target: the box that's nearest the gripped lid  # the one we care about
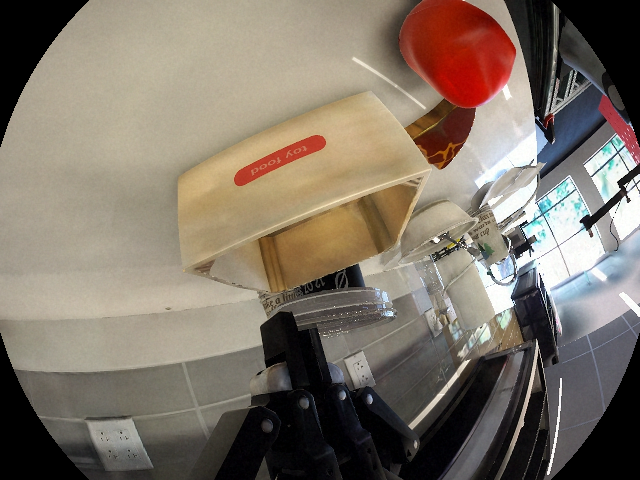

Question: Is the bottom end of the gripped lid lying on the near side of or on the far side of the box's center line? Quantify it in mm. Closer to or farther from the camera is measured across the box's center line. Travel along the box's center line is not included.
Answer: Can't tell exactly from this view: probably between 12.0 mm to the near side and 1.0 mm to the near side. A closer look or another angle would help.

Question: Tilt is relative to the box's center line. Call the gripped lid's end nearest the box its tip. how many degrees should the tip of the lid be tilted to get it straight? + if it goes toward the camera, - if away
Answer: +8°

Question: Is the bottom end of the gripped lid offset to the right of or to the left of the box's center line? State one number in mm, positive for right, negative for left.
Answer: -7.0

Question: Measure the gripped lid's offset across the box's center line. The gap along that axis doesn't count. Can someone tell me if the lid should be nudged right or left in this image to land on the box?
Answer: It should be nudged right.

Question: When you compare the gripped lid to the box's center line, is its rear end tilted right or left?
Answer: left
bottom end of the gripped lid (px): [329, 304]
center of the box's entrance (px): [323, 255]
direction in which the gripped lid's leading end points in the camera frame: [-0.15, -0.86, 0.48]
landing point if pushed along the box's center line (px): [312, 256]
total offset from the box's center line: 9.6 mm
